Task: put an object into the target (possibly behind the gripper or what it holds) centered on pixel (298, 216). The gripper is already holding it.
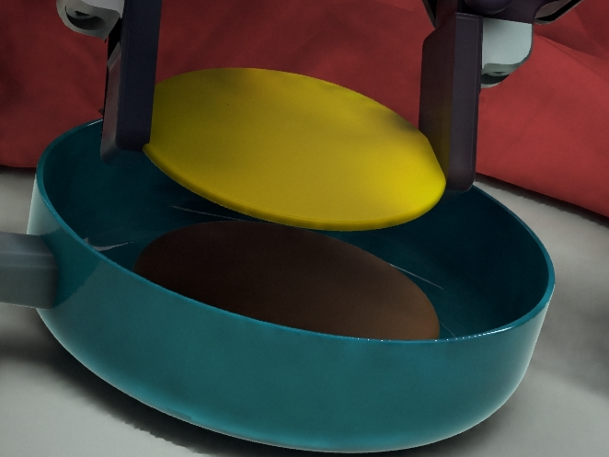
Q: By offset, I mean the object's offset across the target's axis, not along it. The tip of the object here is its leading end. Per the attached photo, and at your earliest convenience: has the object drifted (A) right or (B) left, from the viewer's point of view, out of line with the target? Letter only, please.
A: B

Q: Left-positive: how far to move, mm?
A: -5.0 mm

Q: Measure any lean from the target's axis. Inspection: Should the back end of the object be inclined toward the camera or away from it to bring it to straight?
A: The back end should be inclined 5° away from the camera.

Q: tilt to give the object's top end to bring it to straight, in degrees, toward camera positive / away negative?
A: -5°

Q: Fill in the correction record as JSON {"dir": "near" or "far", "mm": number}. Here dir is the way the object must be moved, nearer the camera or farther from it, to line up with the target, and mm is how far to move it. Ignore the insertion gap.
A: {"dir": "far", "mm": 7.3}

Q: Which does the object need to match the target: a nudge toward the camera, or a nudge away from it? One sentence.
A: It needs a nudge away from the camera.

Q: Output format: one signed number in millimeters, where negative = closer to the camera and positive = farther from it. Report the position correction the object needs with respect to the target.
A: 7.3
